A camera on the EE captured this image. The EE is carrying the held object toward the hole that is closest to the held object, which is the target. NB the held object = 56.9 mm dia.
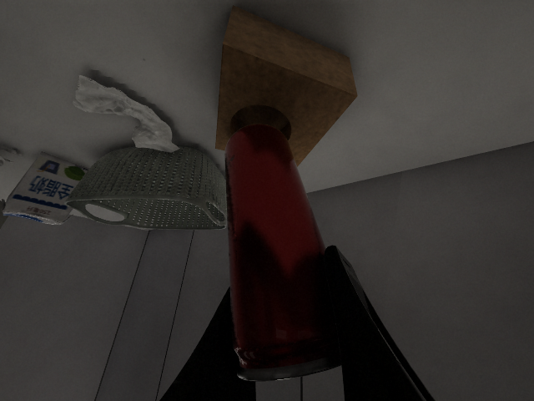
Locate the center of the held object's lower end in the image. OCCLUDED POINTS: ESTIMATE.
(256, 147)
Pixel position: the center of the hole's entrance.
(260, 132)
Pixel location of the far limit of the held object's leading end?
(255, 167)
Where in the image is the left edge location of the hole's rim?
(229, 128)
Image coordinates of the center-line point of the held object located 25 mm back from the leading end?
(260, 167)
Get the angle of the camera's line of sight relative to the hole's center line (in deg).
46 deg
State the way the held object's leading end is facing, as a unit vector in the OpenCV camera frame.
[-0.16, -0.82, 0.55]
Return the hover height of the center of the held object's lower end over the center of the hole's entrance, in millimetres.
18 mm
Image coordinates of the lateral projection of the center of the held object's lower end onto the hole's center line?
(259, 146)
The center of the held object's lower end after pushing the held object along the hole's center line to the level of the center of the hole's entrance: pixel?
(257, 132)
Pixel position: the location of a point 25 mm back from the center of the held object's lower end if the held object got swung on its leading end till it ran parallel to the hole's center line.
(254, 170)
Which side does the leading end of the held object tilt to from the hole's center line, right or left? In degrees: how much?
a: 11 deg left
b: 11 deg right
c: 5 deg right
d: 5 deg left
a
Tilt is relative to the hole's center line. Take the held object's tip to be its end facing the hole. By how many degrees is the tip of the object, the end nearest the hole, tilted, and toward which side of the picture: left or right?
11° to the left
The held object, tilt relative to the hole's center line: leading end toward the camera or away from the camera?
away
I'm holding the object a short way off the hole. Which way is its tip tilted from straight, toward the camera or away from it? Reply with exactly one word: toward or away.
away
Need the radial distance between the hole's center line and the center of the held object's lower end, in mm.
3 mm
